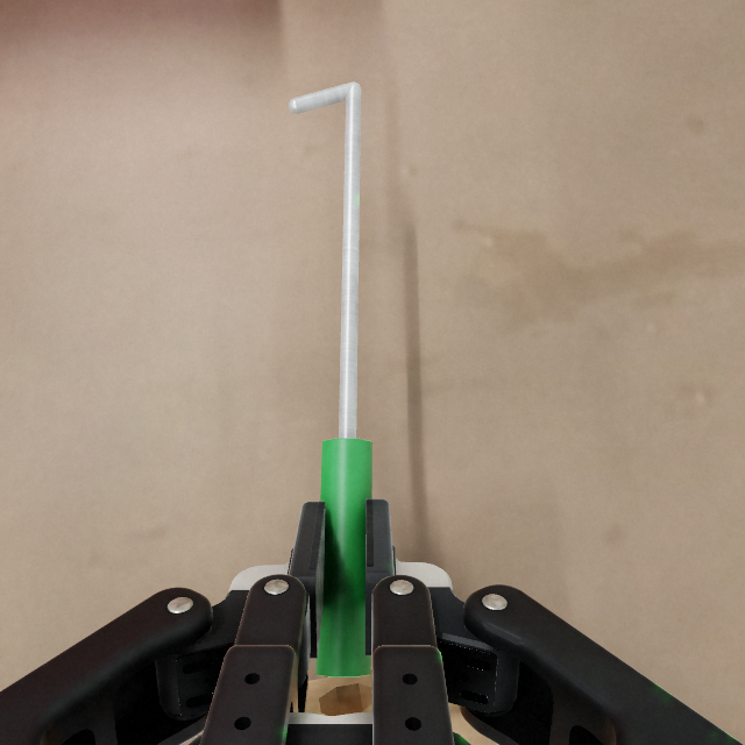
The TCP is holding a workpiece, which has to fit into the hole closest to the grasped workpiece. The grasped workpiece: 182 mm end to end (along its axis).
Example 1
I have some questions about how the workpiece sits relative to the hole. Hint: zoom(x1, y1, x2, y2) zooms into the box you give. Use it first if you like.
zoom(30, 375, 400, 745)
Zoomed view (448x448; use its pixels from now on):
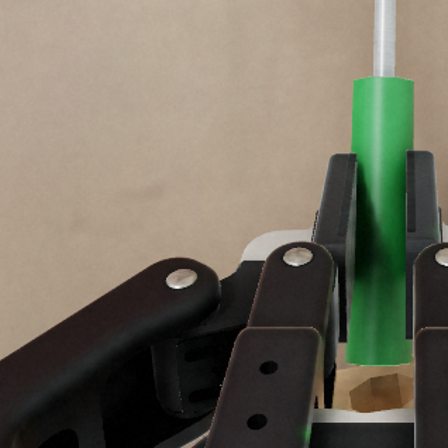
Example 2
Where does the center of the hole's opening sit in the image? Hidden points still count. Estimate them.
(383, 393)
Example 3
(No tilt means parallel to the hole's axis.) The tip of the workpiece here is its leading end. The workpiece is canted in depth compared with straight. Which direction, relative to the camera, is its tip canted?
Toward the camera
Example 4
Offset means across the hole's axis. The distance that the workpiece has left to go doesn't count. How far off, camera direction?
4 mm too close to the camera.
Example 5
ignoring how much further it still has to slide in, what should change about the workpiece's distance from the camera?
make it farther
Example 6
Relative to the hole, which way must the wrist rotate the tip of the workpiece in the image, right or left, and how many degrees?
Right, 11 degrees
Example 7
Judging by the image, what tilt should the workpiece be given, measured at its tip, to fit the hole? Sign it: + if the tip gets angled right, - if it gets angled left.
11°
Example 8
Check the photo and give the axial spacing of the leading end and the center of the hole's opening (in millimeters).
9
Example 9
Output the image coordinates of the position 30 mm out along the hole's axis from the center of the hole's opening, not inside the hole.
(361, 258)
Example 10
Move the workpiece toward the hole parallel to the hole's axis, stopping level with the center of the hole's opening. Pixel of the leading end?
(385, 402)
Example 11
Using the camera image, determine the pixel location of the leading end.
(378, 361)
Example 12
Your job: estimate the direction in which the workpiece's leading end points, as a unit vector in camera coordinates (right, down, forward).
[-0.01, 0.96, -0.29]
